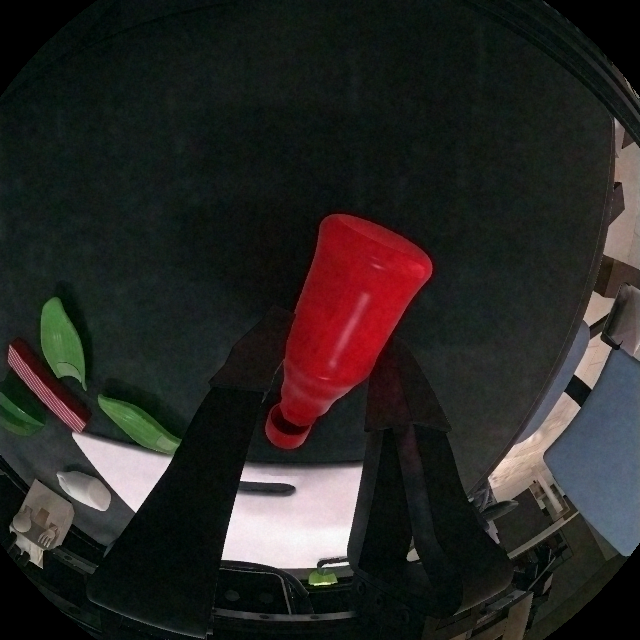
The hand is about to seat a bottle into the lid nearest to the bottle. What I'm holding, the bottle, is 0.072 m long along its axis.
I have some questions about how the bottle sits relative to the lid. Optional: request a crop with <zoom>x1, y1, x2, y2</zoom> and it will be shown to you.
<zoom>180, 270, 380, 470</zoom>
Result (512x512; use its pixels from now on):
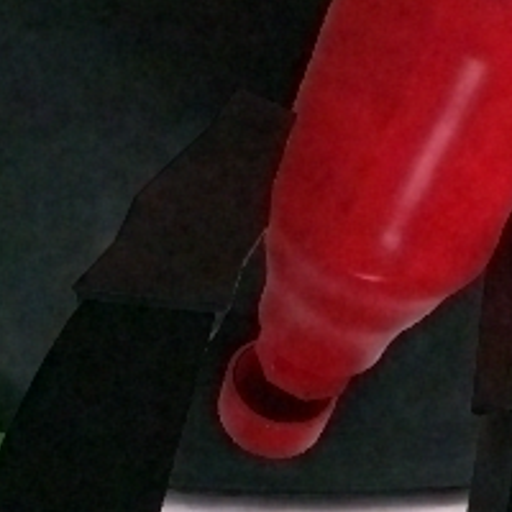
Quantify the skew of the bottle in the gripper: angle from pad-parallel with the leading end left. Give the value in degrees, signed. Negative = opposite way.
+0.8
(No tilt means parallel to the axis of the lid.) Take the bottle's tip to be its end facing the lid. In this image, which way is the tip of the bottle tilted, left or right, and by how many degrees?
Left, 2.7 degrees
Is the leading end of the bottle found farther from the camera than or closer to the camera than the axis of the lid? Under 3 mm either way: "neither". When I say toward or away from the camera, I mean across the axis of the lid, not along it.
closer
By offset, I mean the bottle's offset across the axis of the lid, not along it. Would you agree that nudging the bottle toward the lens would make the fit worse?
Yes
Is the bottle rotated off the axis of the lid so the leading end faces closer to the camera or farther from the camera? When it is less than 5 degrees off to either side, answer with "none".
none
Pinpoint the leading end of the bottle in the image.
(305,358)
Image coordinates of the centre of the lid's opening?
(283,380)
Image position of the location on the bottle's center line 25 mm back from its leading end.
(359,247)
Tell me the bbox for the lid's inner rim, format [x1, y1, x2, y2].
[235, 342, 330, 421]
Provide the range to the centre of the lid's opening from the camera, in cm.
12.5 cm
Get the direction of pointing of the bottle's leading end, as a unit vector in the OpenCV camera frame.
[-0.33, 0.79, 0.52]
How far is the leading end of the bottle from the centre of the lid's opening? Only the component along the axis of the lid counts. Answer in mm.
17.8 mm
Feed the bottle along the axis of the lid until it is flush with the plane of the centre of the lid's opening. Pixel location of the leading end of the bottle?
(280,417)
